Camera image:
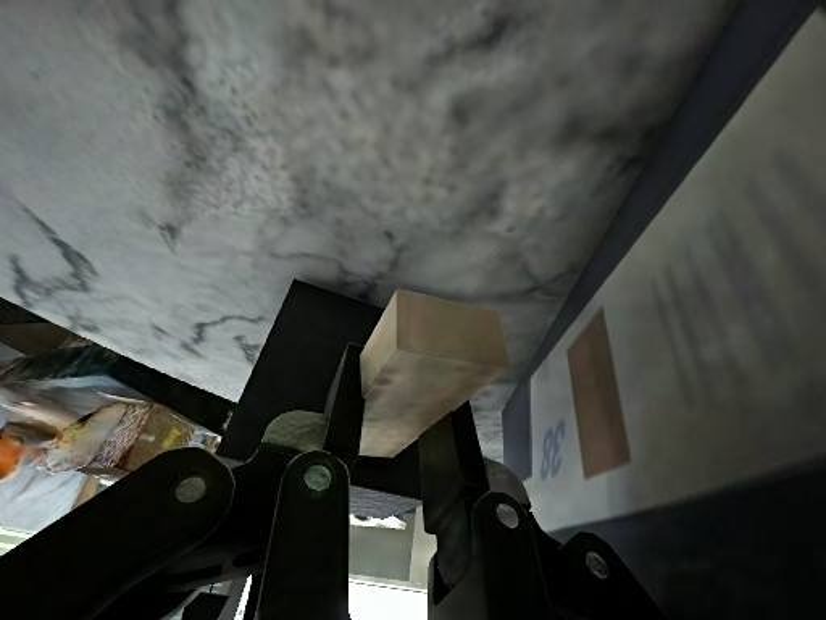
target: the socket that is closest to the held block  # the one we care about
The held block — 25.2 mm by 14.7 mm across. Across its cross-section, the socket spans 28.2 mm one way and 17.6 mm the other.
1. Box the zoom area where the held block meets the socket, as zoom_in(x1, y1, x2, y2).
zoom_in(210, 270, 460, 520)
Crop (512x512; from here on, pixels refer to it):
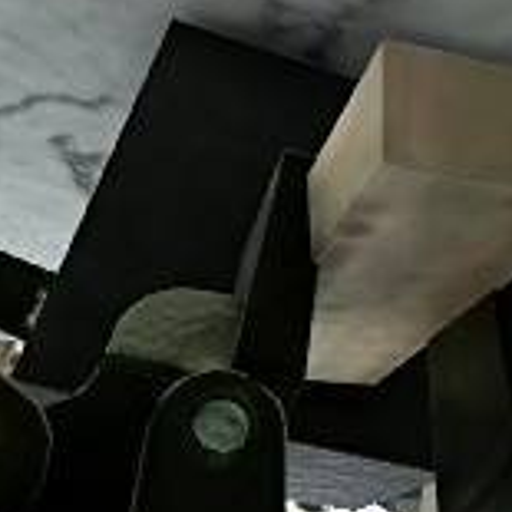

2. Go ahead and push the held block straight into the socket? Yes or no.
No. Turn the held block 9° clockwise, as seen from its rear end. Then guide it straight in.

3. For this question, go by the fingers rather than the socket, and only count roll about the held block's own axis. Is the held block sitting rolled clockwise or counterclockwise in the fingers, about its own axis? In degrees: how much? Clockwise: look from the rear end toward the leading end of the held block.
counterclockwise, 8°

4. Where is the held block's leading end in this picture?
[308, 337]

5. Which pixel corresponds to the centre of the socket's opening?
[301, 348]

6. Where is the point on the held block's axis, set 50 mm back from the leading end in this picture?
[410, 221]

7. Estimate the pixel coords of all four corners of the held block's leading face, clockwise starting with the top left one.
[242, 290], [375, 304], [375, 385], [232, 375]

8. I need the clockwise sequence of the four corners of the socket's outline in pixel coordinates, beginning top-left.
[239, 283], [380, 320], [366, 415], [212, 380]

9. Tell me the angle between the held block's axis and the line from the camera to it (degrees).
22°

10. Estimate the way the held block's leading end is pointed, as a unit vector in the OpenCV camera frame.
[-0.37, 0.56, 0.74]

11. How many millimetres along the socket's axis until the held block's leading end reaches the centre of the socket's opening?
5.0 mm

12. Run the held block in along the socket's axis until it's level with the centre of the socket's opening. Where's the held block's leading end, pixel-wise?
[301, 345]
